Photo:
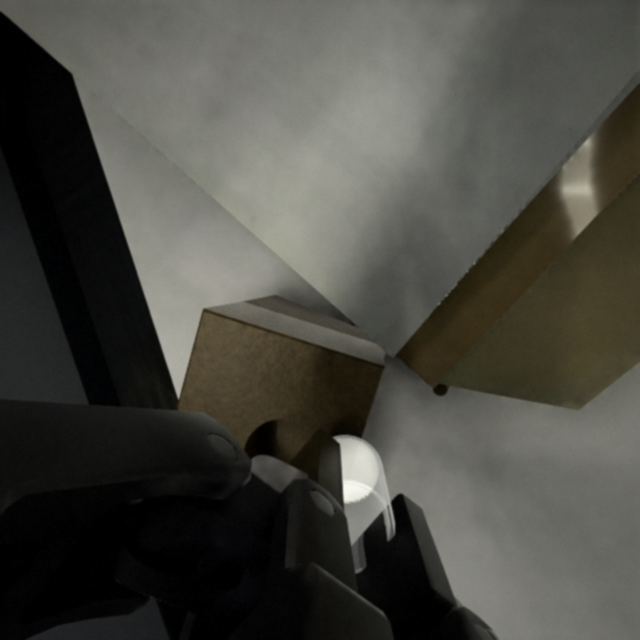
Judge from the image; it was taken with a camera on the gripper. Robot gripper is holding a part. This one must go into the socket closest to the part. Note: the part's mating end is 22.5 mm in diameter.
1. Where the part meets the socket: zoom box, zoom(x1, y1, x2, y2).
zoom(120, 270, 490, 640)
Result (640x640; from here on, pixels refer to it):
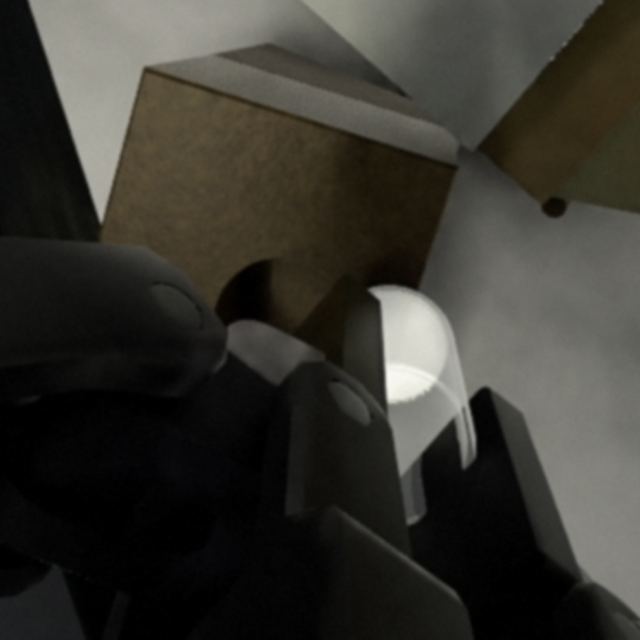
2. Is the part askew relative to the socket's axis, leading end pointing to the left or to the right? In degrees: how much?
3 degrees left
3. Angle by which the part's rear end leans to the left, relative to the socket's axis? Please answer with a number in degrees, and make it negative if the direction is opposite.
-3
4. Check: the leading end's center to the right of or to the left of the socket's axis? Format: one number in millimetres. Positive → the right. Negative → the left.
18.6
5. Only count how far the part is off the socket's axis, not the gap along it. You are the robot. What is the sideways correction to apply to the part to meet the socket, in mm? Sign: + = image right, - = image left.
-18.6 mm
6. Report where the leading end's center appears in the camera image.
(390, 345)
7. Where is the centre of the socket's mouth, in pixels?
(283, 328)
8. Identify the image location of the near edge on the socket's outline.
(303, 261)
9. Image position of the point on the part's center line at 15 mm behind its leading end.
(389, 387)
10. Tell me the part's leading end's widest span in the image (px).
128
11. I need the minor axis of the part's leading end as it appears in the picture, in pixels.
122
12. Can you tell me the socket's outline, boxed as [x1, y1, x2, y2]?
[213, 258, 355, 398]
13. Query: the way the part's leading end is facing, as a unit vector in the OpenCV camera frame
[0.06, -0.10, 0.99]
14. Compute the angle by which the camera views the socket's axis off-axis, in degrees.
25
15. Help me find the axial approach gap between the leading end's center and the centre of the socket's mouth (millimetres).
1.7
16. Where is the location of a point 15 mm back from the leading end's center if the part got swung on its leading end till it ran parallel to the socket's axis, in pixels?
(384, 386)
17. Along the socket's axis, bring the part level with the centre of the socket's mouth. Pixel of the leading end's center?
(390, 341)
